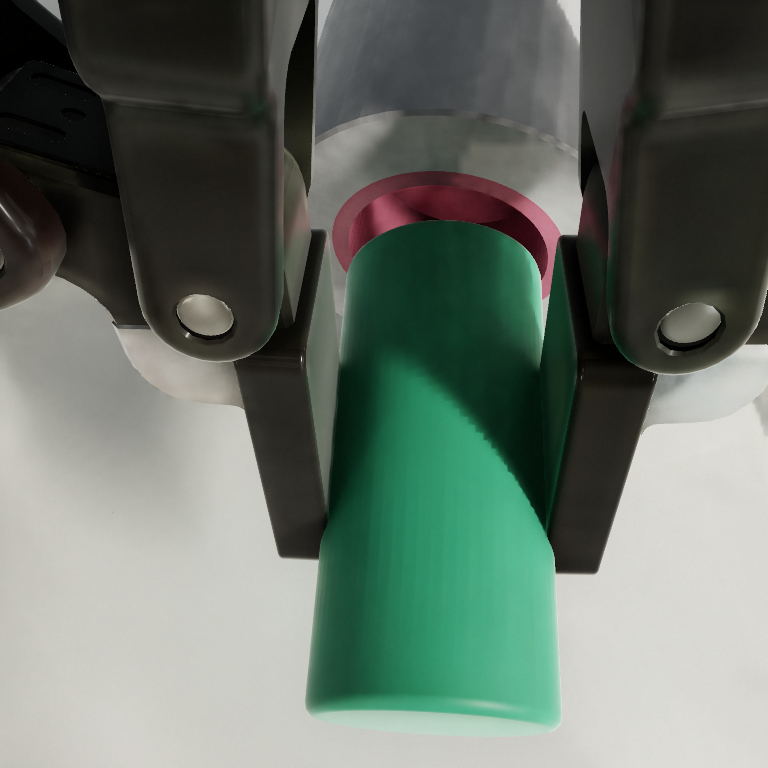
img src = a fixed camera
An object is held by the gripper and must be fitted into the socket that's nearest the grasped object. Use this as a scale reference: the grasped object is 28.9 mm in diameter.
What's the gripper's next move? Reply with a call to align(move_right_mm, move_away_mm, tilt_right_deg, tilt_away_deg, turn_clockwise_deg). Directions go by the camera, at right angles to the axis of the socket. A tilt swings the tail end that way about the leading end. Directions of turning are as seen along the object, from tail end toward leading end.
align(0.0, -0.1, -6, 1, 0)
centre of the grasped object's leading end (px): (443, 279)
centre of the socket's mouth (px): (446, 256)
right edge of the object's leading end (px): (539, 285)
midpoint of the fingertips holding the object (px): (436, 499)
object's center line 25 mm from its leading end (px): (439, 430)
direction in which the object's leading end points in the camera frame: [0.06, -0.88, 0.48]
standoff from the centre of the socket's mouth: 4.3 mm
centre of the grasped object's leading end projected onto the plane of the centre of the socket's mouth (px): (446, 256)
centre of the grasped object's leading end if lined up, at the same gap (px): (442, 279)
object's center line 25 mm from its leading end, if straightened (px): (418, 428)
